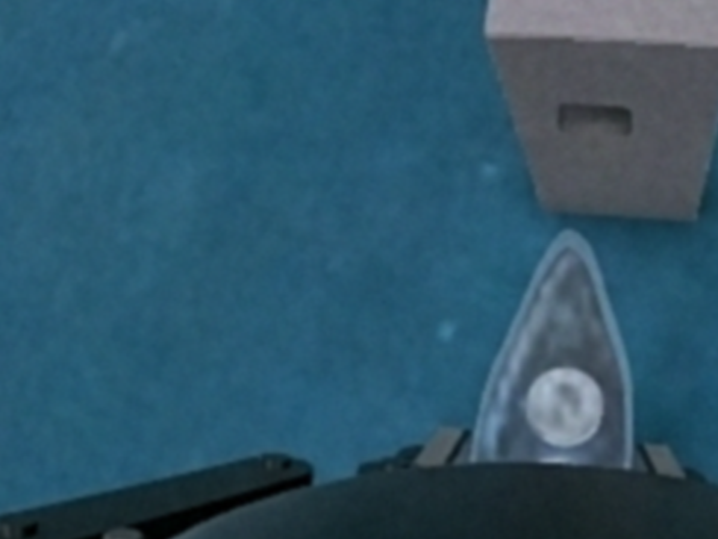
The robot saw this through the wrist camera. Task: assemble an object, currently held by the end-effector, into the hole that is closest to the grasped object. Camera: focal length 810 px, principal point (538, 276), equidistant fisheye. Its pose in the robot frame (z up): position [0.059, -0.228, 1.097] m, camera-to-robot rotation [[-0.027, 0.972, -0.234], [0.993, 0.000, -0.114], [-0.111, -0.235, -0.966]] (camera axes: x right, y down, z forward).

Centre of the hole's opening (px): (593, 120)
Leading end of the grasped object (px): (569, 239)
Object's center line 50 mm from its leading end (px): (553, 436)
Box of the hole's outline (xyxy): [552, 102, 631, 137]
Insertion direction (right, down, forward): [0.10, -0.97, 0.22]
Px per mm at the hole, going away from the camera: 1.6
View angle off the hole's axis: 66 degrees
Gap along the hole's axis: 31.6 mm
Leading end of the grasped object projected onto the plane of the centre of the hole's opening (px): (580, 121)
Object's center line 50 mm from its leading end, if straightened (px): (549, 445)
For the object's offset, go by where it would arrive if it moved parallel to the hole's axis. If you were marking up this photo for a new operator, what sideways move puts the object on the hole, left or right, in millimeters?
Right, 3.3 mm
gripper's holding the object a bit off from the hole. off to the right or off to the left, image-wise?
to the left
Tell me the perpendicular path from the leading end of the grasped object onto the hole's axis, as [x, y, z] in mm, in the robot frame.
[0.2, 3.4, 1.2]
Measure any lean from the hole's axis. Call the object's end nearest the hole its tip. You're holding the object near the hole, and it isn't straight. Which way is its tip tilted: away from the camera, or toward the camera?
away
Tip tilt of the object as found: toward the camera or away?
As found, the tip is tilted 15° away from the camera.
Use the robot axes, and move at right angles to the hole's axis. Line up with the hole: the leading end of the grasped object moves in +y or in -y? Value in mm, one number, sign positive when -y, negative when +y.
-3.4
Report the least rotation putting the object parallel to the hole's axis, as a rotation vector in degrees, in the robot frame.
[1, 15, -2]
